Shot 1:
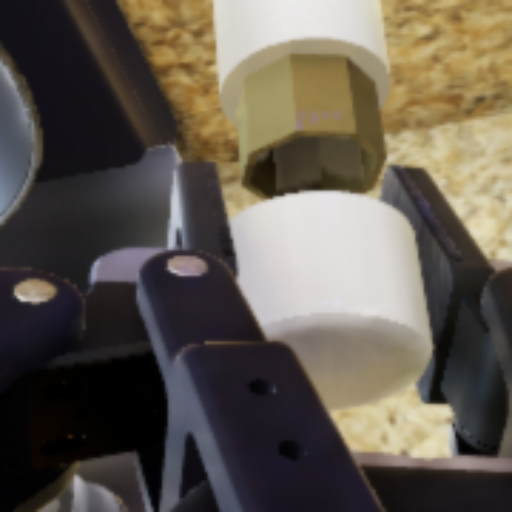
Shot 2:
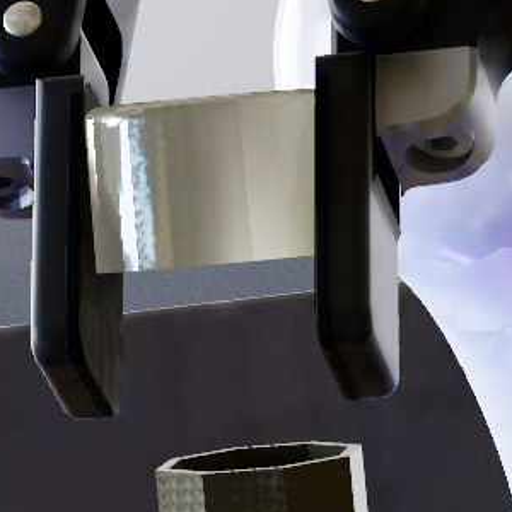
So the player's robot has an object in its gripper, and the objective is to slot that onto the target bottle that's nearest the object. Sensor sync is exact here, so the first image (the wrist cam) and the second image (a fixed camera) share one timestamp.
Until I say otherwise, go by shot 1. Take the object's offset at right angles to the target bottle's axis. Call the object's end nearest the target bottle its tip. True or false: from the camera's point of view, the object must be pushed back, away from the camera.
True
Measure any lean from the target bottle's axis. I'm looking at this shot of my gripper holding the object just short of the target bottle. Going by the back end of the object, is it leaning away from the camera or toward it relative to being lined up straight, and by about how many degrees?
Toward the camera, 4°
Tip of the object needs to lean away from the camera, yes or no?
No
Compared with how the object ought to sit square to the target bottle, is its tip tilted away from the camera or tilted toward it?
Away from the camera
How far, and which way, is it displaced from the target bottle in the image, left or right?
1.5 mm left
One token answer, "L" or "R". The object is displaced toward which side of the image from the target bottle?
L
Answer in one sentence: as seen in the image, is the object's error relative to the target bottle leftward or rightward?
Its error is leftward.
